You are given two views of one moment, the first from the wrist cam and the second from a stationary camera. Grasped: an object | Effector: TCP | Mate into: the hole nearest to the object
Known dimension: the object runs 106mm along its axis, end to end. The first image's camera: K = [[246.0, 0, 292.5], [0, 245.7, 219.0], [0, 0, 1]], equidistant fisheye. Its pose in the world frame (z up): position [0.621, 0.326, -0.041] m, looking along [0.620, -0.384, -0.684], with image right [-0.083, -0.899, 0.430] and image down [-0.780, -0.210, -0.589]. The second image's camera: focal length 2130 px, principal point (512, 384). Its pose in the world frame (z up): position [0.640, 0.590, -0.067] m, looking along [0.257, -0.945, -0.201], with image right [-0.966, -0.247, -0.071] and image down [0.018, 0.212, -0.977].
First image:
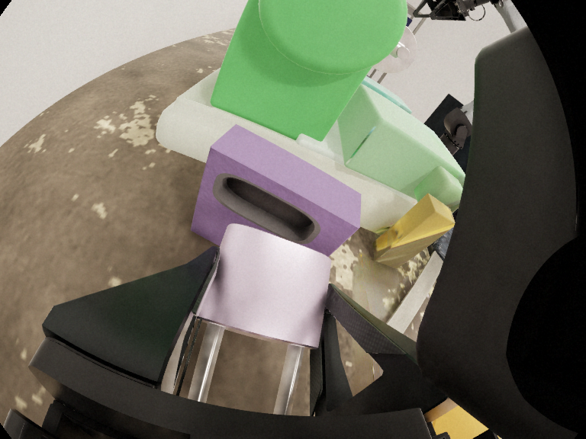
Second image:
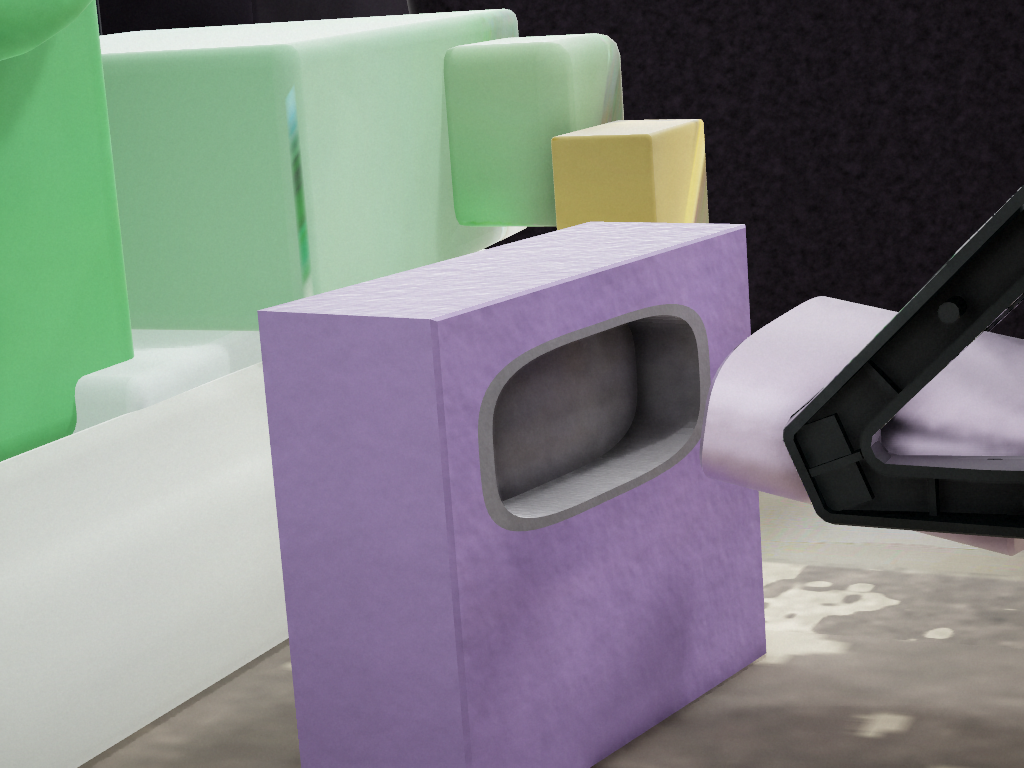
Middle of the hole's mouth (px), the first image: (265, 210)
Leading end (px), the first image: (279, 245)
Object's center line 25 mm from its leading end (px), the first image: (268, 293)
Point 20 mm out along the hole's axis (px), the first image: (252, 236)
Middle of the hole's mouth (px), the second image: (604, 412)
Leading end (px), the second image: (761, 380)
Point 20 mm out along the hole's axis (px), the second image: (723, 421)
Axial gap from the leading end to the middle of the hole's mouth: 19.0 mm
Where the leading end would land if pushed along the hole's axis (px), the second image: (650, 373)
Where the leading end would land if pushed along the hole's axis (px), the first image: (289, 219)
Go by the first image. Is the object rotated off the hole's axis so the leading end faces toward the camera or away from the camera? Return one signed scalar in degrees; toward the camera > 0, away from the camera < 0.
13
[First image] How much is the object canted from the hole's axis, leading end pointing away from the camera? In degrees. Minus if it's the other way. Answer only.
-13
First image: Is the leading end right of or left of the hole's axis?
Right
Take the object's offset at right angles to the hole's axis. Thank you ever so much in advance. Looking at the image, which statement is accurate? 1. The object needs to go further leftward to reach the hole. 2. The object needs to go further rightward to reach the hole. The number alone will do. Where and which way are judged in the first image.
1
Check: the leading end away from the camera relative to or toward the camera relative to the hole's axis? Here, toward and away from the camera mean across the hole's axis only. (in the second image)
Away
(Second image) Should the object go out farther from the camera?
No
